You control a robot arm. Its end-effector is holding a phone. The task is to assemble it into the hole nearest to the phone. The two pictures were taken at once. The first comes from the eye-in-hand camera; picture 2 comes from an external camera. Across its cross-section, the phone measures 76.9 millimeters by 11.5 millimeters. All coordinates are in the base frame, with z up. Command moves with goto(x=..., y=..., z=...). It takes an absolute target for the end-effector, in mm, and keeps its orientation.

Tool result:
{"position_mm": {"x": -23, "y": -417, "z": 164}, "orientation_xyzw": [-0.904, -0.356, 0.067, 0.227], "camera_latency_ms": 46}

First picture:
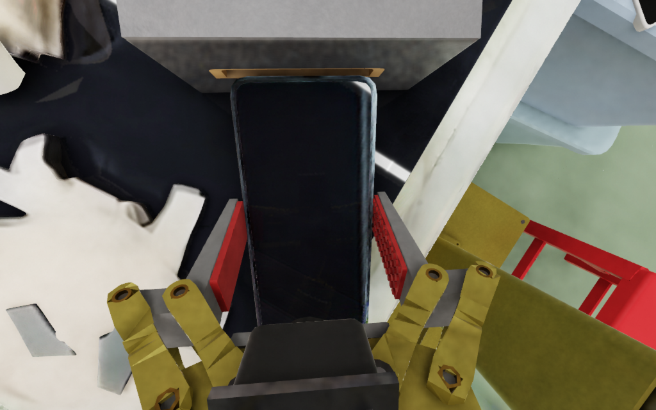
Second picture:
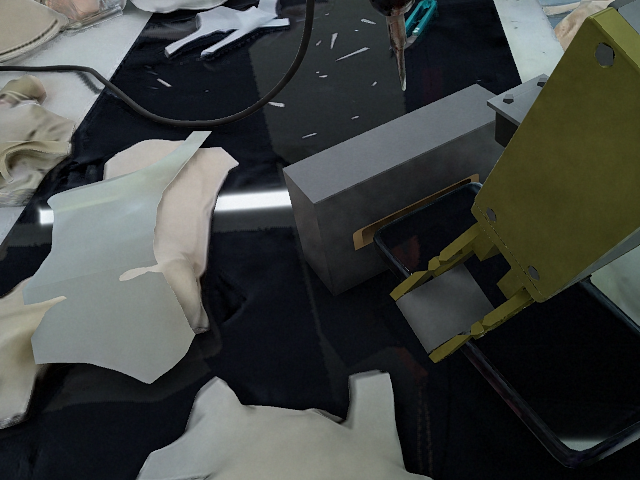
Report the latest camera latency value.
46 ms
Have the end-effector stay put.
goto(x=-23, y=-417, z=164)
